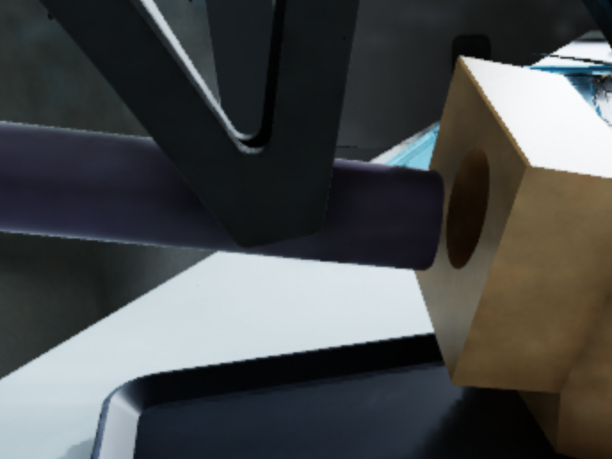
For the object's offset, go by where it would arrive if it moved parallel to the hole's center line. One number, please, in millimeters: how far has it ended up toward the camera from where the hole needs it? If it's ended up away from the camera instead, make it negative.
-2.9 mm
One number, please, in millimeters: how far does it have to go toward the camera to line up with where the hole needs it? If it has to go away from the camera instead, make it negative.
+2.9 mm
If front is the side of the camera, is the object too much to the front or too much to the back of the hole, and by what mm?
Too much to the back, 2.9 mm.
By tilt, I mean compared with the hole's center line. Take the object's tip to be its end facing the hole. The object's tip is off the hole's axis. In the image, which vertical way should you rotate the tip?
Down
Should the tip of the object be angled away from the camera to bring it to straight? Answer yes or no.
yes
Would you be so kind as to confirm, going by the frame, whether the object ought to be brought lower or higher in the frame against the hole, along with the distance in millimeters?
Higher, 2.8 mm
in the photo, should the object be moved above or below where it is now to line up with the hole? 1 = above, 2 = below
1
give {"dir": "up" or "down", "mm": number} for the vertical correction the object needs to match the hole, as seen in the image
{"dir": "up", "mm": 2.8}
